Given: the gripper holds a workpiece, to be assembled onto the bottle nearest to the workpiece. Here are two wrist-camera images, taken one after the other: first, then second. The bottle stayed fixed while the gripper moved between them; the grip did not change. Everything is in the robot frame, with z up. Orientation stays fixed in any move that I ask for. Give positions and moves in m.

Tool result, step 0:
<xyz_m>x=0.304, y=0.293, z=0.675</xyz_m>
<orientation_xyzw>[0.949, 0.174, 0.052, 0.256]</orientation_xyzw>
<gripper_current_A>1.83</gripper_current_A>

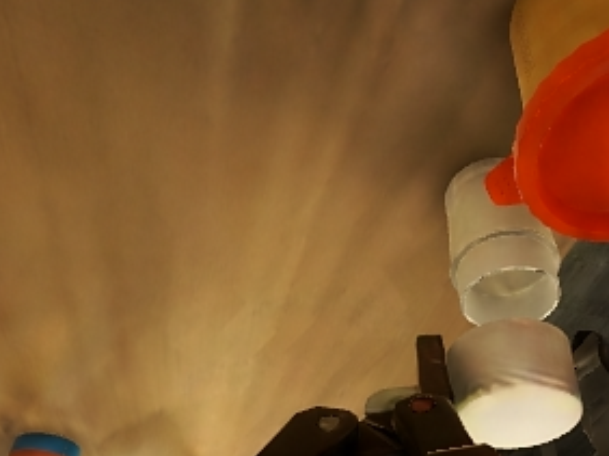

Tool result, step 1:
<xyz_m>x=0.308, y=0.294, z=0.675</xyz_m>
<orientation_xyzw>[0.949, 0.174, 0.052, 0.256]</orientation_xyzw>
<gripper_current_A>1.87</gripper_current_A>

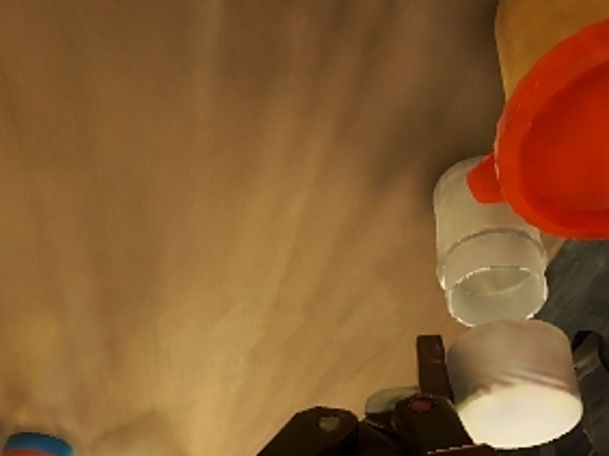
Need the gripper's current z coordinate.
0.675 m

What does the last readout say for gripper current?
1.87 A

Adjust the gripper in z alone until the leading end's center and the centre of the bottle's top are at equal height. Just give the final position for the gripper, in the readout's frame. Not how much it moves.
x=0.308, y=0.294, z=0.653

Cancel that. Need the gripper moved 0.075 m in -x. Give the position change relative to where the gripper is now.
x=-0.075, y=0.000, z=0.000
